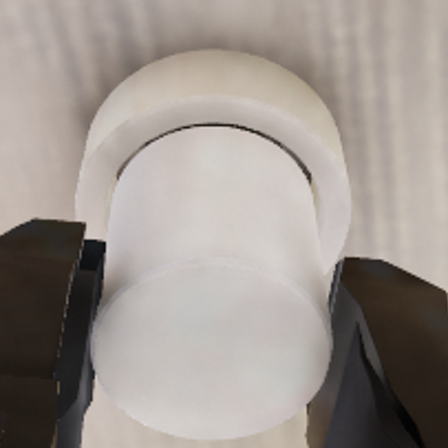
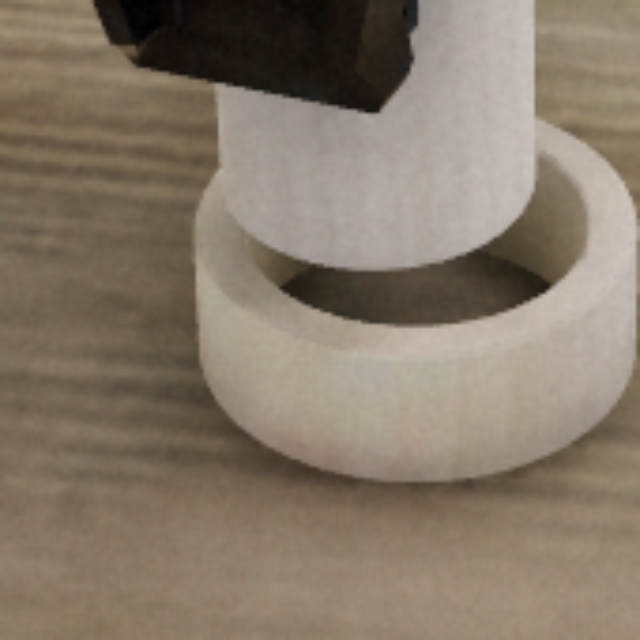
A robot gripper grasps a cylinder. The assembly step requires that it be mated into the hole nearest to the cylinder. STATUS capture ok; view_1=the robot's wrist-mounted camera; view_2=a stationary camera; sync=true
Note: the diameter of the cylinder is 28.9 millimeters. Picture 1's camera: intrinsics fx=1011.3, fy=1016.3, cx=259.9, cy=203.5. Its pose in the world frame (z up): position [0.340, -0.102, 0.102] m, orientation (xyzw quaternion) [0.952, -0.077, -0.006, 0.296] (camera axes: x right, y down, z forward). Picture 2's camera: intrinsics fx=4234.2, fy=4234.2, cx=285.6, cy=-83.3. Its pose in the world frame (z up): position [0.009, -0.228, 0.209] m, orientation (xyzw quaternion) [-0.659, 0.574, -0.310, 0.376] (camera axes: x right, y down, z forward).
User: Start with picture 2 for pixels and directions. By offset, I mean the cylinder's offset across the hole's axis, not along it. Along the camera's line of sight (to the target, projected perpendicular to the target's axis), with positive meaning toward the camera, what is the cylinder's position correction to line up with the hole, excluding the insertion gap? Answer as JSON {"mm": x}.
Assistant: {"mm": 1}
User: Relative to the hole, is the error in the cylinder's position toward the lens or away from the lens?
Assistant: Away from the lens
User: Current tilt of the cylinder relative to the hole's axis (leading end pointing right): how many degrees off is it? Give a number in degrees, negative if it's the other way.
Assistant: 1
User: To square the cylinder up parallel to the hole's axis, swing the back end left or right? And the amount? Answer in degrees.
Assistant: right, 1°
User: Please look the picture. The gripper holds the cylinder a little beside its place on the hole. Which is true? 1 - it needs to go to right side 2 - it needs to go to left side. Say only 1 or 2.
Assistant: 1
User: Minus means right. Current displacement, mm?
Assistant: 3 mm
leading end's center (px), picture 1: (213, 214)
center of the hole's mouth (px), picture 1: (214, 218)
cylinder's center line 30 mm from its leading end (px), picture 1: (212, 356)
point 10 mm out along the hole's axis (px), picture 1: (213, 260)
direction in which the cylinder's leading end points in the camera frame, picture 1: [-0.03, -0.55, 0.83]
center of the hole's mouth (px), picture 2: (415, 218)
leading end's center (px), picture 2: (378, 178)
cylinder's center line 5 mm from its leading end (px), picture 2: (376, 134)
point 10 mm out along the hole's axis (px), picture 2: (414, 129)
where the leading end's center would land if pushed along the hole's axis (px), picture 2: (378, 212)
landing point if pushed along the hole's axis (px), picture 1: (213, 199)
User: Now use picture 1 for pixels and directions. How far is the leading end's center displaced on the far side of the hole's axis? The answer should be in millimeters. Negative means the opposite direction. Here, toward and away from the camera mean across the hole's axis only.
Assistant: -4
